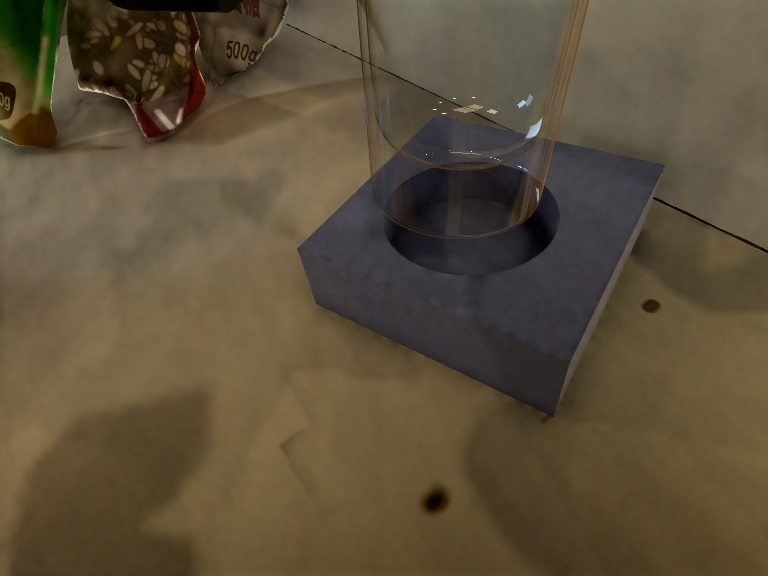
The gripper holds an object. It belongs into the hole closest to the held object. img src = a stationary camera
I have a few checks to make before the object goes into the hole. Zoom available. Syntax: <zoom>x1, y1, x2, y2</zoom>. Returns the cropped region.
<zoom>290, 0, 700, 410</zoom>
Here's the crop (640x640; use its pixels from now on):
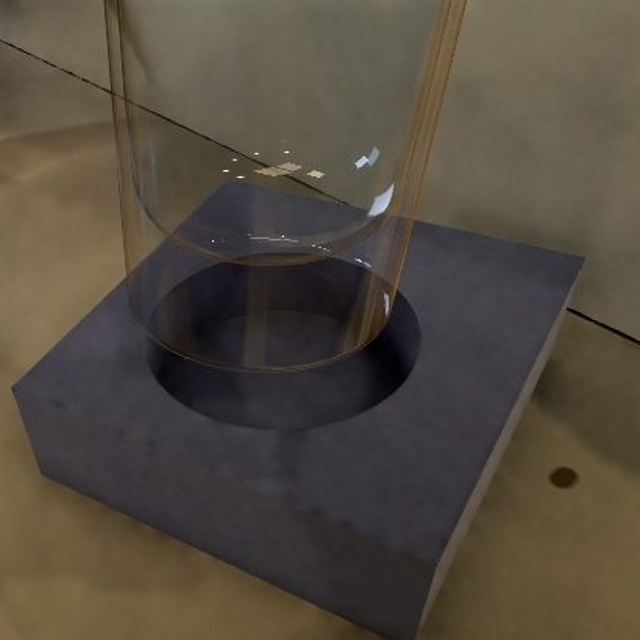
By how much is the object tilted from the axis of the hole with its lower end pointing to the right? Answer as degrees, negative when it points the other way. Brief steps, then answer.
Lower end at (257, 299)
50 mm back along its center line: (276, 38)
If it were straight, that would be at (254, 50)
The difference has a component of 22.4 px to the right
At about 6.18 px/mm, that's 22.4 / 6.18 = 3.6 mm
Its rear end leans asin(3.6 / 50) = 4° that way, so its lower end points to the left
Final answer: -4
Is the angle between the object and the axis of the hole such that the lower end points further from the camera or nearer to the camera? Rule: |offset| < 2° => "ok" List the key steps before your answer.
Lower end at (257, 299)
50 mm back along its center line: (276, 38)
If it were straight, that would be at (254, 50)
The difference has a component of 11.9 px further from the camera
At about 2.42 px/mm, that's 11.9 / 2.42 = 4.9 mm
Its rear end leans asin(4.9 / 50) = 6° that way, so its lower end points nearer to the camera
Final answer: nearer
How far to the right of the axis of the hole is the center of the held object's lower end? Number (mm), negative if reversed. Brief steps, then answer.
Lower end at (257, 299), hole at (278, 330)
Gap along the axis ≈ 5.5 mm
Pushed straight in, it lands at (257, 319)
Its miss has a component of 21.1 px to the left
Scale that way ≈ 4.72 px/mm
Offset = 21.1 / 4.72 = 4.5 mm
Final answer: -4.5
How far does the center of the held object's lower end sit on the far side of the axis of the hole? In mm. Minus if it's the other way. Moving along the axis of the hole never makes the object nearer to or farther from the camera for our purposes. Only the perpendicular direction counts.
3.8
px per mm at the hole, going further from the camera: 3.0
